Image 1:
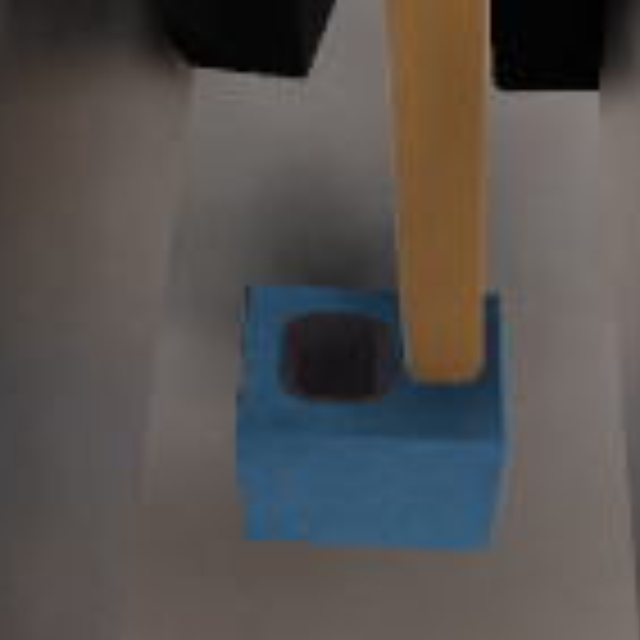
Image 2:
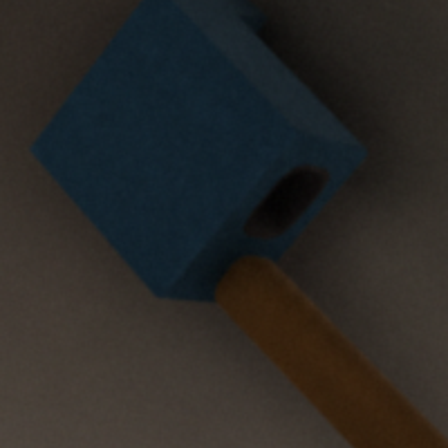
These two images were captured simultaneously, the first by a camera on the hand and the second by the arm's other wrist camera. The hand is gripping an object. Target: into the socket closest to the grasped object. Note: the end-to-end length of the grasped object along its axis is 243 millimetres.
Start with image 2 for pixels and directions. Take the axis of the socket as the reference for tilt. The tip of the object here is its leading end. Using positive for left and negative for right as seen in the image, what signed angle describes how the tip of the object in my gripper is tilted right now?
2°
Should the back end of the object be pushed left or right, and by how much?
Left, 2°
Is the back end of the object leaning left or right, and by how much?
Right, 2°
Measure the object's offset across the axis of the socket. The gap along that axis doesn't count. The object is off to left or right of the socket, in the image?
Left
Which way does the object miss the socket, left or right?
left
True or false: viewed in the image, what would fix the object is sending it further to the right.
True
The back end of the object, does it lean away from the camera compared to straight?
No
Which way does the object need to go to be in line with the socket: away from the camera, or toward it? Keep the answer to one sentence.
It needs to go toward the camera.
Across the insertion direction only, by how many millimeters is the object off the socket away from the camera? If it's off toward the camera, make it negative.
+2.9 mm
